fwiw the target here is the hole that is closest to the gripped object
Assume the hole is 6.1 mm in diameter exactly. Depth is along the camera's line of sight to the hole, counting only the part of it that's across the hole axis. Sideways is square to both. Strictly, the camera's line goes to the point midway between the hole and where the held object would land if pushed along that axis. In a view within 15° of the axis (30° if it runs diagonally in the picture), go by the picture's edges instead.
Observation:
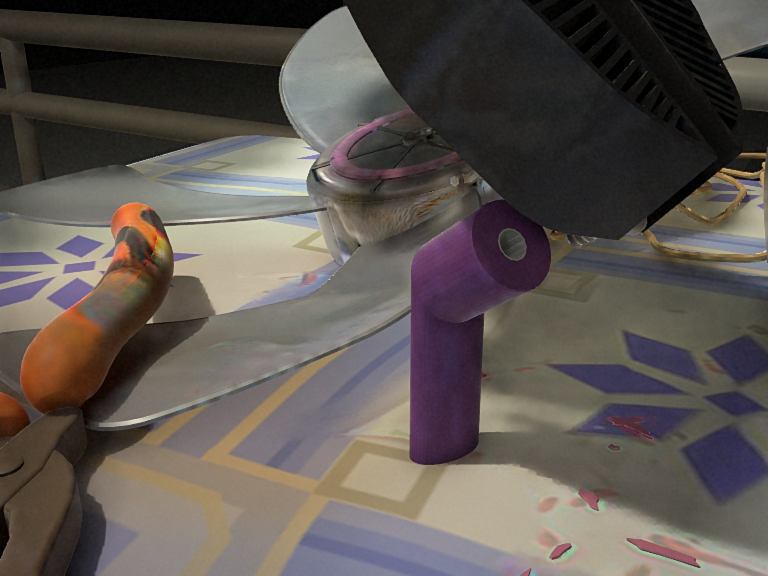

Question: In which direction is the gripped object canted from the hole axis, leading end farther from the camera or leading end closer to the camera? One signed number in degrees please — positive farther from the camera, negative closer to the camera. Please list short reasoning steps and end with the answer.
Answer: Leading end at (565, 240)
10 mm back along its center line: (609, 220)
If it were straight, that would be at (602, 221)
The difference has a component of 7.1 px farther from the camera
At about 3.82 px/mm, that's 7.1 / 3.82 = 1.9 mm
Its rear end leans asin(1.9 / 10) = 11° that way, so its leading end points closer to the camera
So: -11
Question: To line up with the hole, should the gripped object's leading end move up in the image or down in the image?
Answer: Up
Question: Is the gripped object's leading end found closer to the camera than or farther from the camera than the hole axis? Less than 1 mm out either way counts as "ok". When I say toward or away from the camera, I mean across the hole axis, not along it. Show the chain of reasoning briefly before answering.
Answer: Leading end at (565, 240), hole at (512, 244)
Gap along the axis ≈ 8.4 mm
Pushed straight in, it lands at (538, 255)
Its miss has a component of 17.1 px farther from the camera
Scale that way ≈ 3.78 px/mm
Offset = 17.1 / 3.78 = 4.5 mm
So: Farther
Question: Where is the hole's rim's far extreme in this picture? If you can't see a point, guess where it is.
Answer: (522, 238)
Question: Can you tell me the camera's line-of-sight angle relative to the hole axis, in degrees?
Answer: 43
